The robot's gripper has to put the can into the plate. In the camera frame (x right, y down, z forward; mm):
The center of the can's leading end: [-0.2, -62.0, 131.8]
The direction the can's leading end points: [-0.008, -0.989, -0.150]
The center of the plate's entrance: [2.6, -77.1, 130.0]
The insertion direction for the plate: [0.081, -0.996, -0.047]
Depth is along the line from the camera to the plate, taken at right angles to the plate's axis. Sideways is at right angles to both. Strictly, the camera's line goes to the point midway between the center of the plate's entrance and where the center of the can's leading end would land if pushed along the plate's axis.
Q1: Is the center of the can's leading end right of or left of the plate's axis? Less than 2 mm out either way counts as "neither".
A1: neither
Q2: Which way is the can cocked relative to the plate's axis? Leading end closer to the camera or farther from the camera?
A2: closer
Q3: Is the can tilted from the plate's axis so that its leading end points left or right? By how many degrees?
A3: left, 5°
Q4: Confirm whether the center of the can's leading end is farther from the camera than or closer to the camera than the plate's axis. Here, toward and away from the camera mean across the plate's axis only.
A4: farther
